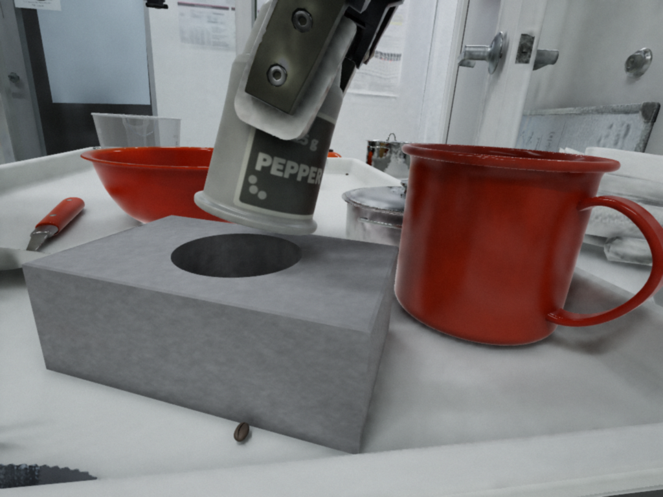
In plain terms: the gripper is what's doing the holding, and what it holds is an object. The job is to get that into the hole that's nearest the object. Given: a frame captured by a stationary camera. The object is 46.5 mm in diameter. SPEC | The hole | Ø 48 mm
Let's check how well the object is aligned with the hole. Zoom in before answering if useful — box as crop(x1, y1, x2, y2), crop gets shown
crop(80, 60, 400, 380)
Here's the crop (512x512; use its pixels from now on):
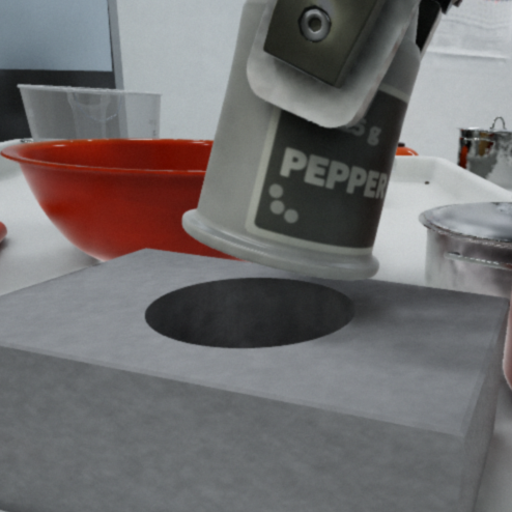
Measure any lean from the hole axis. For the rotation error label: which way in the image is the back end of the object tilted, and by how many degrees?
Right, 14°
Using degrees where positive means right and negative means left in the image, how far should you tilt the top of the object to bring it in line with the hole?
-14°
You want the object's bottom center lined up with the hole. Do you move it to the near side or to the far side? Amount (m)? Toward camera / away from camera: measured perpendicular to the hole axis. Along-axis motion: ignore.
near side, 0.003 m
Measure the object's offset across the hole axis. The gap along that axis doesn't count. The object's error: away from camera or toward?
Away from the camera.
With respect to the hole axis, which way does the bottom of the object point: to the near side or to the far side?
near side
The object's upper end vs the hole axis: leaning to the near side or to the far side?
far side
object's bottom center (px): (283, 248)
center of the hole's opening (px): (254, 307)
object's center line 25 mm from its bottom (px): (308, 144)
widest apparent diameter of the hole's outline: 210 px
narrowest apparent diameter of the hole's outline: 70 px
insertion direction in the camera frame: [-0.06, 0.94, 0.33]
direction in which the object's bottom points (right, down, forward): [-0.28, 0.93, 0.23]
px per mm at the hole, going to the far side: 1.4
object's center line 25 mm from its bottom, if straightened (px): (282, 140)
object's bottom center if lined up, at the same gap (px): (253, 251)
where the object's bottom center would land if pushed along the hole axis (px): (283, 302)
